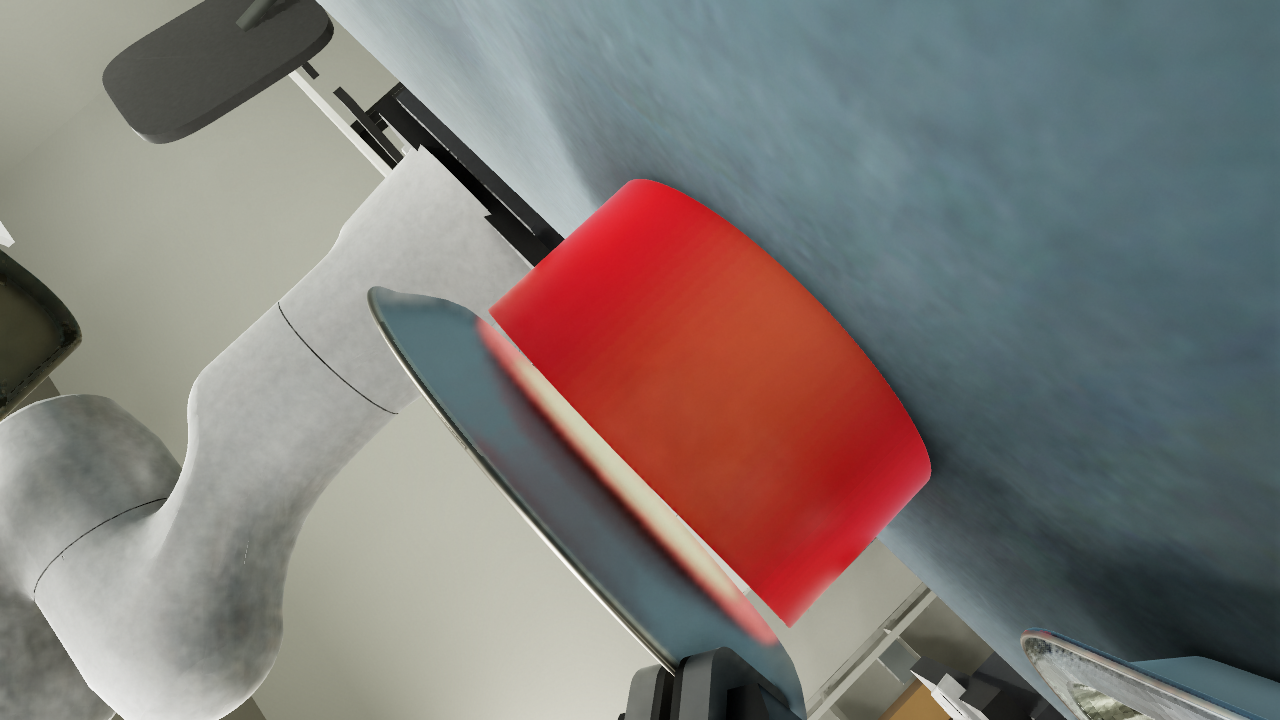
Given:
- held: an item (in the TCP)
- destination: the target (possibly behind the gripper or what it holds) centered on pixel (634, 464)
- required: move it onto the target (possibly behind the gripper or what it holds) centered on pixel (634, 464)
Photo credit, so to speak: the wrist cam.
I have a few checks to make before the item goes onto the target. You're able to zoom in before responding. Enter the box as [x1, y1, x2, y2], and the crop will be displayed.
[300, 70, 950, 720]
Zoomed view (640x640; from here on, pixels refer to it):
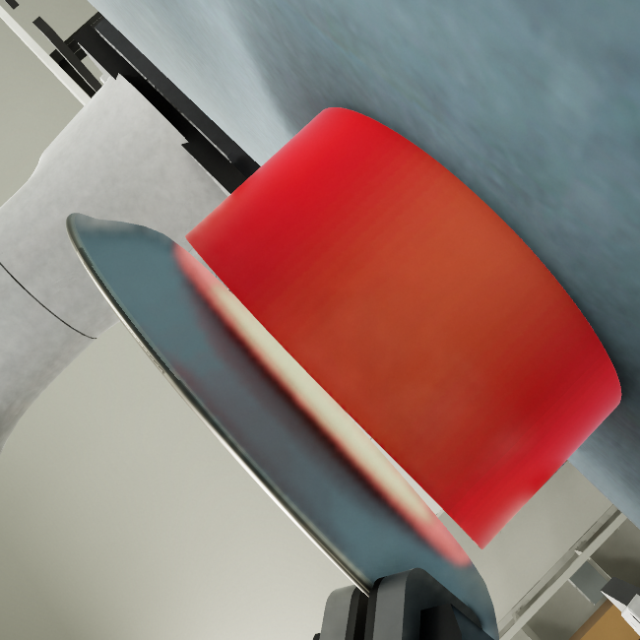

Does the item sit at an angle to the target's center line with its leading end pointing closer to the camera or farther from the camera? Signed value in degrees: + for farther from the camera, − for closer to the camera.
-1

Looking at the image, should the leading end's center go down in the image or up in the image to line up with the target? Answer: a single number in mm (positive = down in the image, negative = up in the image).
-1.0
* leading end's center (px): x=323, y=399
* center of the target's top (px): x=329, y=388
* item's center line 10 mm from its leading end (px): x=292, y=429
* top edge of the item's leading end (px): x=168, y=231
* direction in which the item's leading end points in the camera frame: [0.73, -0.68, 0.06]
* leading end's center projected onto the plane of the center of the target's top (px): x=331, y=392
